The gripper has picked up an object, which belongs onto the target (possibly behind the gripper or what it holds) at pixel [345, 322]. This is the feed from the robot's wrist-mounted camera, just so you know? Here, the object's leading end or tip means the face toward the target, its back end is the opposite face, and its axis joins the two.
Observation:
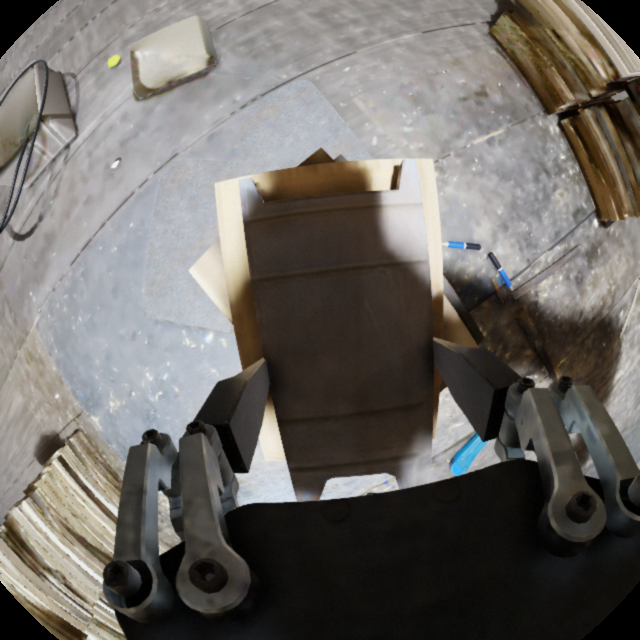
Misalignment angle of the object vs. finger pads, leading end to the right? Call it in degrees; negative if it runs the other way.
0

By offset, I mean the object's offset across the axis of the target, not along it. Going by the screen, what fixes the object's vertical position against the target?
Bring it higher

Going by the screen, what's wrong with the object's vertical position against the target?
It's low

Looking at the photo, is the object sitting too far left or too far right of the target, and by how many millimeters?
Too far right, 2.5 mm

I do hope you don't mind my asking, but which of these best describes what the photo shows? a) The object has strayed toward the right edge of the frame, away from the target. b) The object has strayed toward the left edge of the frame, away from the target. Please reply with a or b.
a

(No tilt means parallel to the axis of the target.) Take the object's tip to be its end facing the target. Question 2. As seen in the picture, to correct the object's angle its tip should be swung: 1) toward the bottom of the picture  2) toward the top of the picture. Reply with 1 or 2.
2

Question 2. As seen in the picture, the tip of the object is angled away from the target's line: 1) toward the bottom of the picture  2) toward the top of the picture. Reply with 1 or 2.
1

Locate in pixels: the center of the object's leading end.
[353, 348]

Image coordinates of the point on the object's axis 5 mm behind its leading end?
[354, 349]

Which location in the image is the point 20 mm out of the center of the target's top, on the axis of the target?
[348, 331]

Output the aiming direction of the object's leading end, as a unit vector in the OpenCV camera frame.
[0.03, -0.07, 1.00]

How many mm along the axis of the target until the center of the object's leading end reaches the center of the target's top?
Unclear when looking along the axis: about 14 to 30 mm. A look from the side would settle it.

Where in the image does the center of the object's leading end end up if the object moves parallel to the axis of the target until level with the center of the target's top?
[349, 336]

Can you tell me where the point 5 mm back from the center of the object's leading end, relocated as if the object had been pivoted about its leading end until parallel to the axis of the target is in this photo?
[354, 351]
